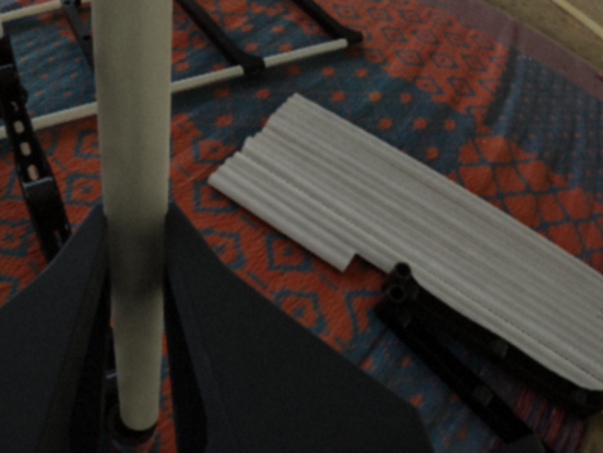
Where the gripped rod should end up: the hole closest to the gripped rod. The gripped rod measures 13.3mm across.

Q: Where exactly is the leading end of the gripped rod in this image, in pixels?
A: [139, 414]

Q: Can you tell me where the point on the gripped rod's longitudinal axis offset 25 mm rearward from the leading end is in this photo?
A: [138, 383]

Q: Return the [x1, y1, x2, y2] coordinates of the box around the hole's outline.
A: [113, 406, 149, 438]

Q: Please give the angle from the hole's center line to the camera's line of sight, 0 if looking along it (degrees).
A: 11

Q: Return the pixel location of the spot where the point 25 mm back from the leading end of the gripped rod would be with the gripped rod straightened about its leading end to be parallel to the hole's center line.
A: [138, 398]

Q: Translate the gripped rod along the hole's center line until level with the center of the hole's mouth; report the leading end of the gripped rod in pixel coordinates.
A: [139, 420]

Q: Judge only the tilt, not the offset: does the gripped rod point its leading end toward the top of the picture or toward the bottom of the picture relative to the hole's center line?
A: down

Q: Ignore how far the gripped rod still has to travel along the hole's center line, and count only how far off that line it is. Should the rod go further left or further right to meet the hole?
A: left
